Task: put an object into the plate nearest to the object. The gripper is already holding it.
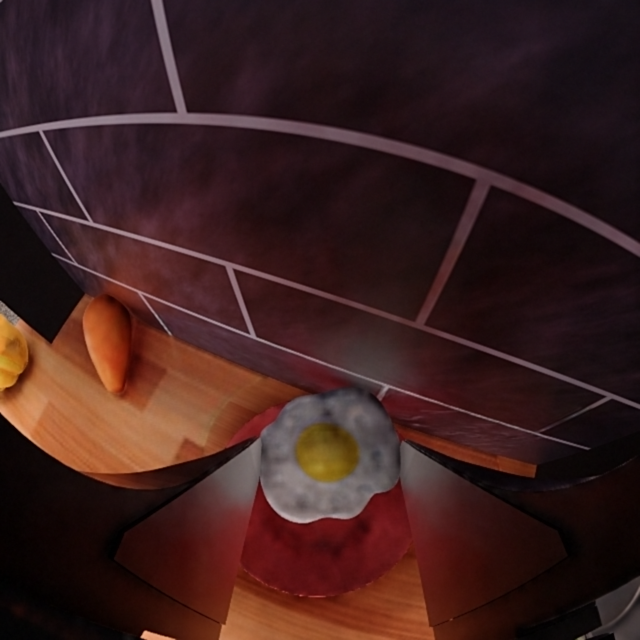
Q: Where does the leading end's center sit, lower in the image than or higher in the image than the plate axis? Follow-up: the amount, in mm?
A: Higher, 18.1 mm
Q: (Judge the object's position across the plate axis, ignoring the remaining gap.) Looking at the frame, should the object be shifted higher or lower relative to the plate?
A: Lower
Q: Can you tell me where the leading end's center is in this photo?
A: (328, 454)
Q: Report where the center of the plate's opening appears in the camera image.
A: (320, 498)
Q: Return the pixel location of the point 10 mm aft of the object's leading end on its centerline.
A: (328, 451)
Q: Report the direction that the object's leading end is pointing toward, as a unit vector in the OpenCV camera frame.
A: [0.00, 0.49, 0.87]
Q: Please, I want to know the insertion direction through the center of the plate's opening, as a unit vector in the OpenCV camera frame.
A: [0.00, 0.50, 0.86]
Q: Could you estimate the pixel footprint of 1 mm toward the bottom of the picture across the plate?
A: 2.2
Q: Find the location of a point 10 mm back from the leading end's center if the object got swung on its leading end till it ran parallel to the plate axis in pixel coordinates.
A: (328, 451)
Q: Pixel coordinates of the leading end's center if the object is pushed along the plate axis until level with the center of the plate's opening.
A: (327, 459)
